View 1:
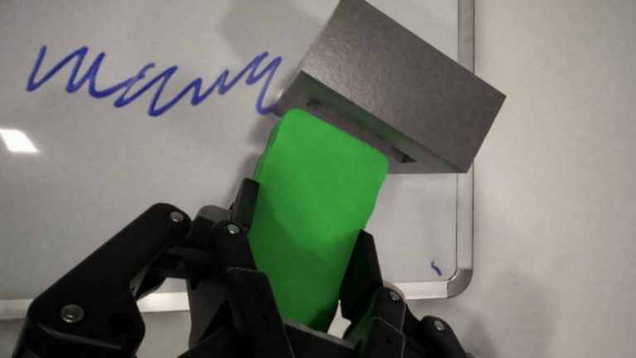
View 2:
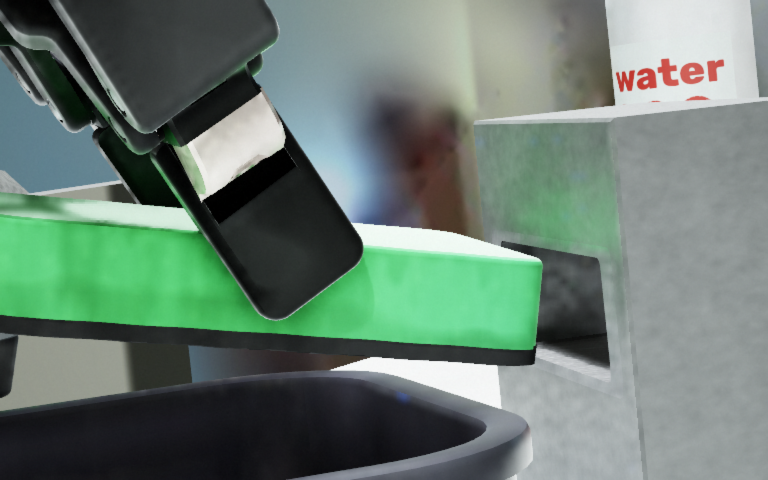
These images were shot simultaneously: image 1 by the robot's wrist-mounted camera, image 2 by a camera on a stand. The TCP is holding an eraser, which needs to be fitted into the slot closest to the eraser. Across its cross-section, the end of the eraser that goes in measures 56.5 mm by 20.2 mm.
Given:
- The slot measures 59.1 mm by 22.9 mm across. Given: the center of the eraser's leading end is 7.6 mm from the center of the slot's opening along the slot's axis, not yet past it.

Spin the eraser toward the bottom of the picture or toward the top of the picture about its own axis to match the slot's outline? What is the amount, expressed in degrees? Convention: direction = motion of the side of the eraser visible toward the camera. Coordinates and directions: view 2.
3.2 degrees up
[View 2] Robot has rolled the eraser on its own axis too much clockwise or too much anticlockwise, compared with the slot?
clockwise
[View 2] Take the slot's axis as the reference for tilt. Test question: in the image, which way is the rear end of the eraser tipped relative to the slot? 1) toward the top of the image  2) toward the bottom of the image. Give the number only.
1
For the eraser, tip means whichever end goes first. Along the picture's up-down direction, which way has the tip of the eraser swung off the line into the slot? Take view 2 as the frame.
Downward
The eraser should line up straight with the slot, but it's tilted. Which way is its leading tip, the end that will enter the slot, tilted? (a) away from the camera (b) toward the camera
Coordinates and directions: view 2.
a
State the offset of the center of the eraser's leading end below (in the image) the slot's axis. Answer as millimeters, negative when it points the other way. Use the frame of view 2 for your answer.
-3.6
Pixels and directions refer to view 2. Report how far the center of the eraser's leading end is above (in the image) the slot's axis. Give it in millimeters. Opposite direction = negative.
3.6
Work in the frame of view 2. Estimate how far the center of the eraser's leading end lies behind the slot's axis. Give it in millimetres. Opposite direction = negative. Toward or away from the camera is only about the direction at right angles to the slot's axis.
10.1
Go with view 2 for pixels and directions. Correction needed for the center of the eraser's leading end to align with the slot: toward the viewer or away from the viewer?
Toward
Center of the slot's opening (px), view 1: [360, 132]
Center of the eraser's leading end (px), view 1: [336, 134]
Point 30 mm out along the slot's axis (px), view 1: [331, 186]
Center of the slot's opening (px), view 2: [551, 306]
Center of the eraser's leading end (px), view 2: [497, 295]
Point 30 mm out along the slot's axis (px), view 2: [403, 326]
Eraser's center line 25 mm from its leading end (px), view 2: [379, 286]
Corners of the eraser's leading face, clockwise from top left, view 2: [458, 233], [552, 260], [540, 366], [448, 326]
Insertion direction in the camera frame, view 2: [0.96, -0.12, 0.24]
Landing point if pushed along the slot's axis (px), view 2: [533, 290]
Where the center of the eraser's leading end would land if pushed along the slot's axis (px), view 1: [343, 121]
